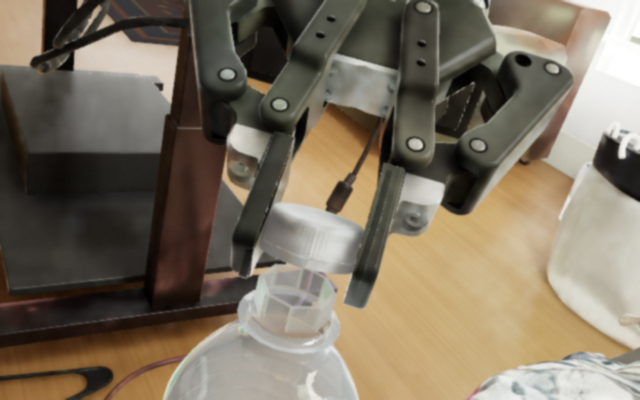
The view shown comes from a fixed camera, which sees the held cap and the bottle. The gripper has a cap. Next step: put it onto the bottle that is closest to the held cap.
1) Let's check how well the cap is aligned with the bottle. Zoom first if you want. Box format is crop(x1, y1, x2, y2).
crop(240, 230, 390, 380)
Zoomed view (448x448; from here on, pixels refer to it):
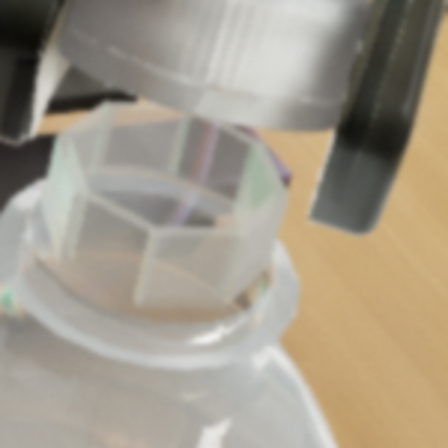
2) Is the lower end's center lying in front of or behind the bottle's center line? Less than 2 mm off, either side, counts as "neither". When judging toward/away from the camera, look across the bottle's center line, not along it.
neither
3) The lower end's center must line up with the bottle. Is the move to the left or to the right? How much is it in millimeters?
0.3 mm left
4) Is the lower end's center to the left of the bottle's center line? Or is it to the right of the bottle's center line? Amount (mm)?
0.3 mm right
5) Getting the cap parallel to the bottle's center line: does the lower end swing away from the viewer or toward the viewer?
away
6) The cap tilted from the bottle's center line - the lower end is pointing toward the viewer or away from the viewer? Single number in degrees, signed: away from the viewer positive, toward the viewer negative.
-18
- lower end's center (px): (199, 79)
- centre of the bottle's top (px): (174, 166)
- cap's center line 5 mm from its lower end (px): (213, 29)
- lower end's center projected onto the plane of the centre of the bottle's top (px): (177, 165)
